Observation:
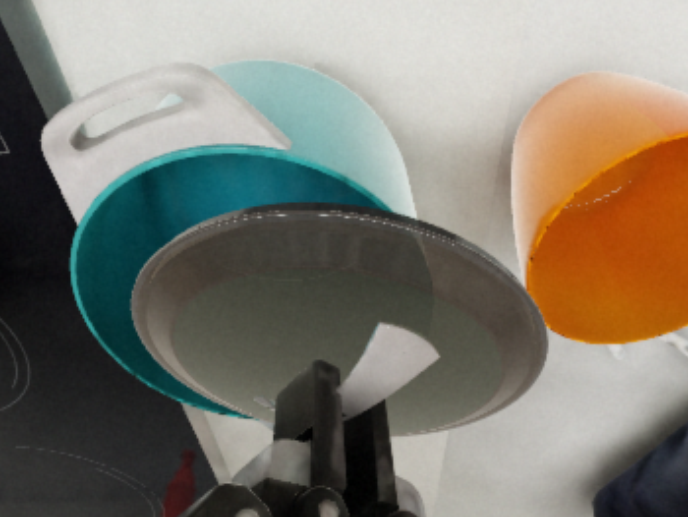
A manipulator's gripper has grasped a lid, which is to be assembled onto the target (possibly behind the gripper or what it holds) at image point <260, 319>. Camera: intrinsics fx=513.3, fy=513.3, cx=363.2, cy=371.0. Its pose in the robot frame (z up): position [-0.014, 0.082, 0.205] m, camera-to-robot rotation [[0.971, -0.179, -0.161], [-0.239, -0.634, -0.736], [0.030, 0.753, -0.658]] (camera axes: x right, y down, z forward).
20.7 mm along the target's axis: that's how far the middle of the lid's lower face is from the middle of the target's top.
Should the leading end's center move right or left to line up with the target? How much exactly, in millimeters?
Left, 25 mm

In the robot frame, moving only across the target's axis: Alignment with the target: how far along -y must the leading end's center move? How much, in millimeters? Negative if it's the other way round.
1

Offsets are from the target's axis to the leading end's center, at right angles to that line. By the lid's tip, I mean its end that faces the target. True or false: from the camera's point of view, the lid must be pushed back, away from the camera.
True

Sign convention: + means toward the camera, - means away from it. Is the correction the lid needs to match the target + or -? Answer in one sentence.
The correction is -.

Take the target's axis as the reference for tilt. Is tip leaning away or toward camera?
toward

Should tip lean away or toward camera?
away

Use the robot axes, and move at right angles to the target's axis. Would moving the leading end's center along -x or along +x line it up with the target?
-x

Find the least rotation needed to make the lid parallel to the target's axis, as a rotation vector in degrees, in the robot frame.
[-10, 9, 0]

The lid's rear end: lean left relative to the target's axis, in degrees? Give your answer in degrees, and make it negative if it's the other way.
5

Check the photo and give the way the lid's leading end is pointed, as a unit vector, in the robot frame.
[0.16, 0.18, -0.97]

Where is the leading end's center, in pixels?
(340, 348)

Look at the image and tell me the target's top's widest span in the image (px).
367 px

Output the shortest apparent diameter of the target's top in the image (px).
267 px

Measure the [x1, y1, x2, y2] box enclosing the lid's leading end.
[142, 202, 538, 424]

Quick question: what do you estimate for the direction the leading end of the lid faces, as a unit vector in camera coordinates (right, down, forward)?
[0.09, -0.87, 0.48]

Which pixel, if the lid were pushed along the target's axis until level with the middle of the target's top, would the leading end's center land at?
(340, 301)

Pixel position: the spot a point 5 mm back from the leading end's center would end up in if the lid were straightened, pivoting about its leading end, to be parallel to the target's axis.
(340, 361)

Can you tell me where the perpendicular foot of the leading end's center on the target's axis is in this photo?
(253, 366)
